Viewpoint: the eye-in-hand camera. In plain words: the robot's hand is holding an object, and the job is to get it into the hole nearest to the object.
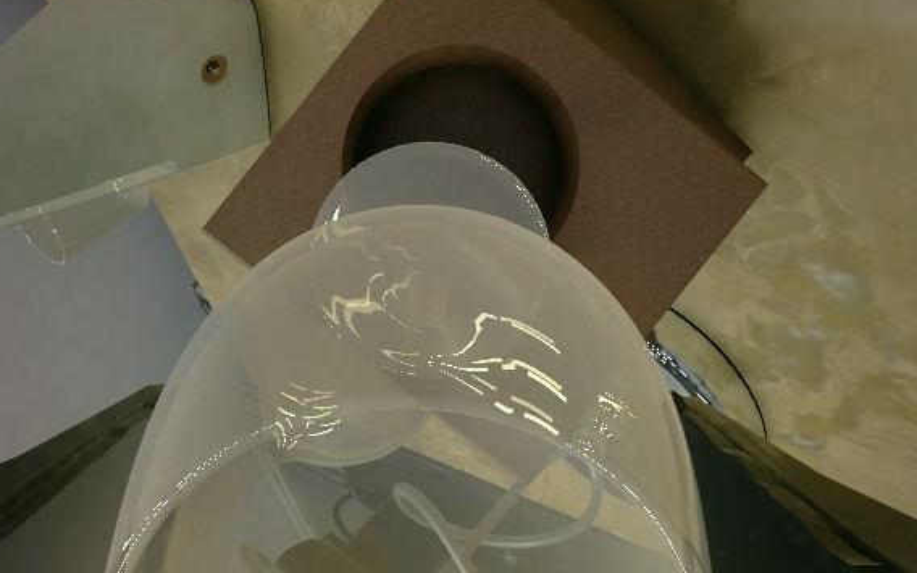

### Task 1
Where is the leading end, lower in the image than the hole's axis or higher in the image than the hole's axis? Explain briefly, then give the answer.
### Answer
Leading end at (430,261), hole at (461,164)
Gap along the axis ≈ 16.3 mm
Pushed straight in, it lands at (430,258)
Its miss has a component of 94.4 px down in the image
Scale that way ≈ 3.17 px/mm
Offset = 94.4 / 3.17 = 29.8 mm
Answer: Lower
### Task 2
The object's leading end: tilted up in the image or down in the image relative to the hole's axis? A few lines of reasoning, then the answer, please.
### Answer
Leading end at (430,261)
50 mm back along its center line: (428,305)
If it were straight, that would be at (429,272)
The difference has a component of 33.7 px down in the image
At about 4.03 px/mm, that's 33.7 / 4.03 = 8.4 mm
Its back end leans asin(8.4 / 50) = 10° that way, so its leading end points up in the image
Answer: Up
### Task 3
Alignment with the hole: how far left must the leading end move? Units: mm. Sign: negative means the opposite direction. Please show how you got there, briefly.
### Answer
Leading end at (430,261), hole at (461,164)
Gap along the axis ≈ 16.3 mm
Pushed straight in, it lands at (430,258)
Its miss has a component of 30.4 px left
Scale that way ≈ 3.17 px/mm
Offset = 30.4 / 3.17 = 9.6 mm
Answer: -9.6
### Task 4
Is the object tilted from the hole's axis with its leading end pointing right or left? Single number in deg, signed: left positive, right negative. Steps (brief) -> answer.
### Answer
Leading end at (430,261)
50 mm back along its center line: (428,305)
If it were straight, that would be at (429,272)
The difference has a component of 1.2 px left
At about 4.04 px/mm, that's 1.2 / 4.04 = 0.3 mm
Its back end leans asin(0.3 / 50) = 0° that way
Answer: 0
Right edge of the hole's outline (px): (580,164)
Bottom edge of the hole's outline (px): (461,283)
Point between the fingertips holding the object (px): (424,383)
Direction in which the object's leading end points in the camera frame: [-0.02, -0.21, 0.98]
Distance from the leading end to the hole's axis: 31.3 mm
